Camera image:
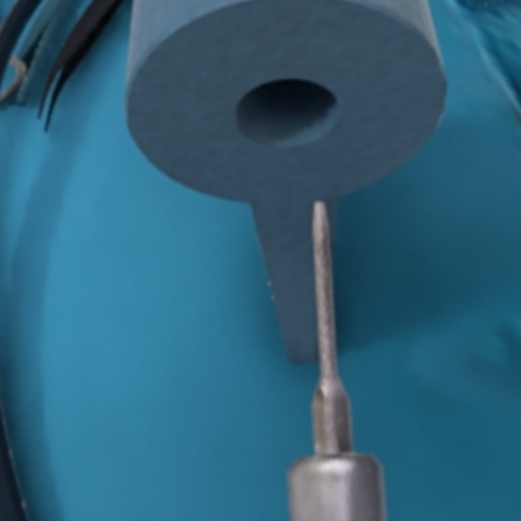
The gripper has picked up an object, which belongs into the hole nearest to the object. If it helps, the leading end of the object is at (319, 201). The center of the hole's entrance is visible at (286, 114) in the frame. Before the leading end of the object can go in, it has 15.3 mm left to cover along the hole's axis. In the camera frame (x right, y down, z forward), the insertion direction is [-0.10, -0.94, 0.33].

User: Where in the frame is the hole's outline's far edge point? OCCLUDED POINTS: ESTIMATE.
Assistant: (290, 147)
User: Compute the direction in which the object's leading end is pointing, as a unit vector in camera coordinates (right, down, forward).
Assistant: [-0.06, -0.99, 0.09]
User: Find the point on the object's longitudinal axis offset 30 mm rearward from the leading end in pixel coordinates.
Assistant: (336, 494)
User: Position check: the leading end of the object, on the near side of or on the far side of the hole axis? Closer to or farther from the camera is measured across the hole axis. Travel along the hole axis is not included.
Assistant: Near side
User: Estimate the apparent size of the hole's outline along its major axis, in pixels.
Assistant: 106 px
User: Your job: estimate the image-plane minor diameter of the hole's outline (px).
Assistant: 68 px
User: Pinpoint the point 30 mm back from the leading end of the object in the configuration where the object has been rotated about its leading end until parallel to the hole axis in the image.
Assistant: (348, 483)
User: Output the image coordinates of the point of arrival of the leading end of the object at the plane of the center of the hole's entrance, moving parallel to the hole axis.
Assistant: (308, 94)
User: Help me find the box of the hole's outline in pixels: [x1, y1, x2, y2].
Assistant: [234, 78, 339, 147]
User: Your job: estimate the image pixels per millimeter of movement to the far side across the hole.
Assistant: 5.5
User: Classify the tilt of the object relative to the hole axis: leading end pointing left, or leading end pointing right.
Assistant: Right
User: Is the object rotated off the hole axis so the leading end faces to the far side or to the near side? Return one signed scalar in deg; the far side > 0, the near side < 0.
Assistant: -14
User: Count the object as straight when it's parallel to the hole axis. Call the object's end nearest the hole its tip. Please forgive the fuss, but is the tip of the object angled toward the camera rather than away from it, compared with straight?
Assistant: Yes
